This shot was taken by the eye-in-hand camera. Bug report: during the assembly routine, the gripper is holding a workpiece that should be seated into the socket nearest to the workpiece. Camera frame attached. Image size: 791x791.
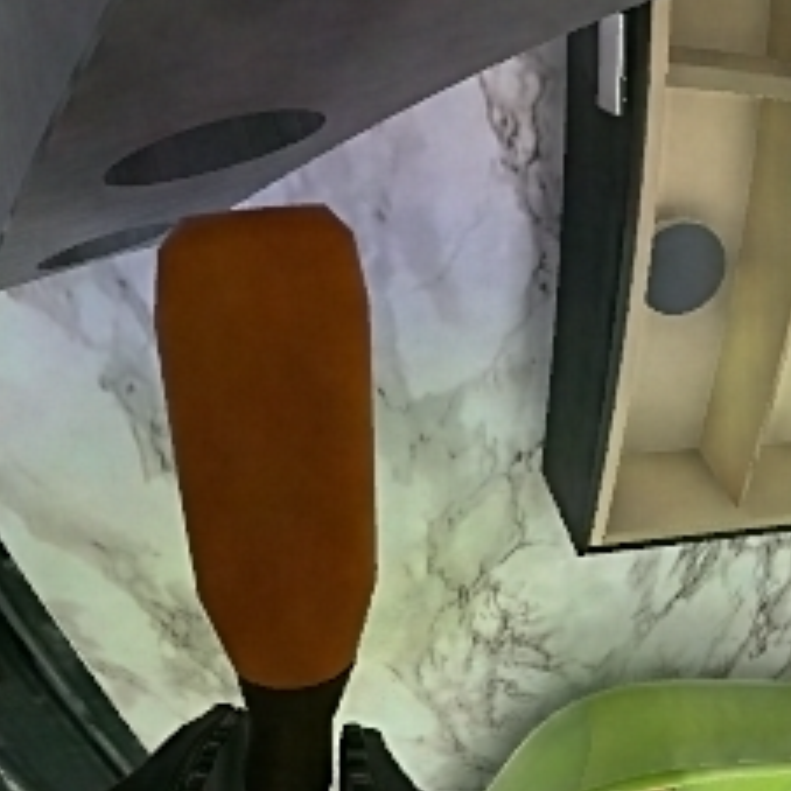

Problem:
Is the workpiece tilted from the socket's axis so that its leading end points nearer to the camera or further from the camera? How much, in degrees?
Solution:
8° nearer
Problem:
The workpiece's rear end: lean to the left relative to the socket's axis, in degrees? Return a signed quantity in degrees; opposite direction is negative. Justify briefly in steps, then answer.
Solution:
Leading end at (255, 206)
50 mm back along its center line: (275, 563)
If it were straight, that would be at (354, 569)
The difference has a component of 76.3 px to the left
At about 7.11 px/mm, that's 76.3 / 7.11 = 10.7 mm
Its rear end leans asin(10.7 / 50) = 12° that way, so its leading end points to the right
Answer: 12
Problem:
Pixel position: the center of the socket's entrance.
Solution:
(214, 149)
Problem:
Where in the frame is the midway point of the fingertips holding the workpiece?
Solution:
(292, 711)
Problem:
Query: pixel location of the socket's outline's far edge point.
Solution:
(221, 169)
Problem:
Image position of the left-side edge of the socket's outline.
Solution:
(104, 183)
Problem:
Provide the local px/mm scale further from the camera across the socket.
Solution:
1.5
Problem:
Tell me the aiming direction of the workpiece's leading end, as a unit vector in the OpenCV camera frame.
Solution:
[-0.04, -0.89, -0.46]
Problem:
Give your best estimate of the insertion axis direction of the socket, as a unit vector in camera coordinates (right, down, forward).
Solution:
[-0.26, -0.90, -0.34]
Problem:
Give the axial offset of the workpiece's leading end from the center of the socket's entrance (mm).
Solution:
10.5
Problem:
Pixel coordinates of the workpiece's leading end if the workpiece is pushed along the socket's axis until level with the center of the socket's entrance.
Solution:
(233, 130)
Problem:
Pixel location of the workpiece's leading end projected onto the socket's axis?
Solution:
(234, 219)
